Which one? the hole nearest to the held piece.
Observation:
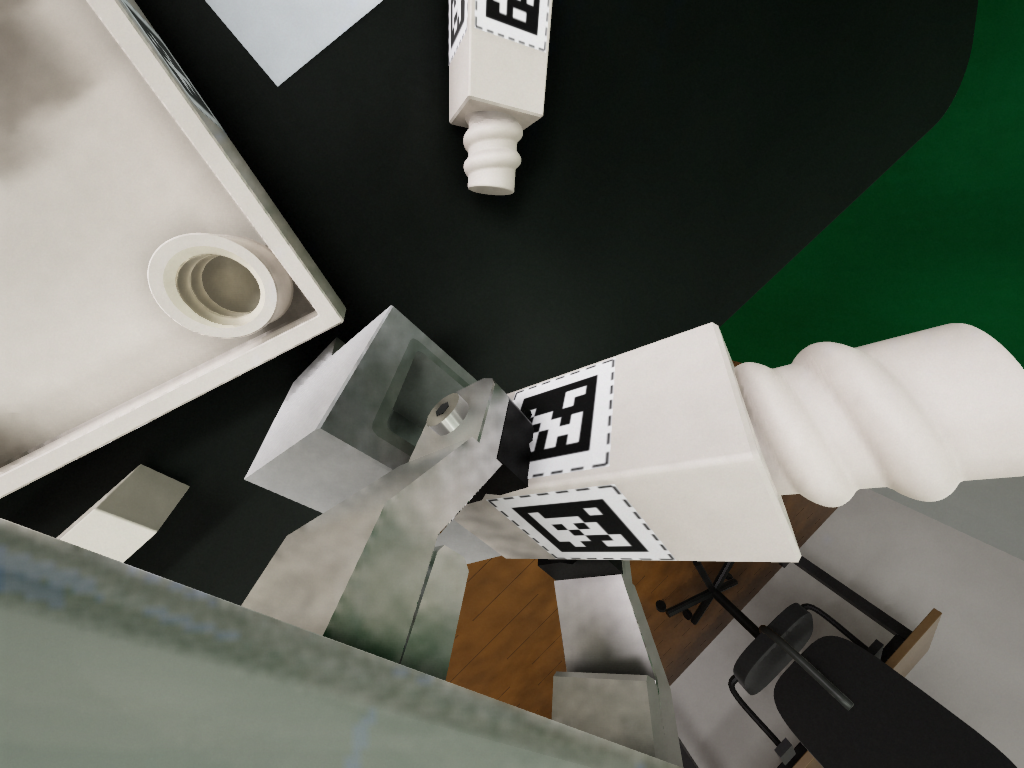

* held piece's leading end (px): (487, 479)
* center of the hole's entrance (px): (444, 413)
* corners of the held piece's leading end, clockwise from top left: (471, 405), (529, 464), (505, 559), (426, 501)
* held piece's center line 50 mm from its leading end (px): (679, 447)
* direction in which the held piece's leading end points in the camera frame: [-0.78, 0.29, 0.56]
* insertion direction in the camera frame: [-0.79, 0.42, 0.45]
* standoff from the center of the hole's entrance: 10.5 mm
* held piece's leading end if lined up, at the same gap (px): (468, 400)
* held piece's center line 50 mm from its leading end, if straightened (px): (668, 408)
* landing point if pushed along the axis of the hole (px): (460, 490)
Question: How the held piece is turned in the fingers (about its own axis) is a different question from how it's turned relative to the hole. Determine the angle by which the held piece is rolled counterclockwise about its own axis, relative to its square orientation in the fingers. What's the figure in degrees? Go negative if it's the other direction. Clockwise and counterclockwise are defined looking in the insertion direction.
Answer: -1
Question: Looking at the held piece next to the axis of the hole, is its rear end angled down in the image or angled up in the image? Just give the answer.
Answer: down
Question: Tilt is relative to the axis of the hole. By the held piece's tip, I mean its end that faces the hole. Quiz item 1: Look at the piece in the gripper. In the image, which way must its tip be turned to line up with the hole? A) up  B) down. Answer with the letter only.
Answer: B
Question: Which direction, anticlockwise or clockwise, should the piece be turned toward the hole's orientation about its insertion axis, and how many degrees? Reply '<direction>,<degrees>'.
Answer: anticlockwise,6
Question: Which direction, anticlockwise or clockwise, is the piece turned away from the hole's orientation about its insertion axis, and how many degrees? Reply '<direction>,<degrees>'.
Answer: clockwise,6
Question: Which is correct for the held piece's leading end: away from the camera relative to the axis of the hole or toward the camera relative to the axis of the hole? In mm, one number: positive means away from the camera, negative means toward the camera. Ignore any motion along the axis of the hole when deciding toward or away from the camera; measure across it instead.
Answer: -7.1
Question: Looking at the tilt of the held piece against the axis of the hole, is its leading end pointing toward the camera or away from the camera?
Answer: away
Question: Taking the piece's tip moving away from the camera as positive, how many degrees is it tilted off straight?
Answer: 7°
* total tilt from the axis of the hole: 10°
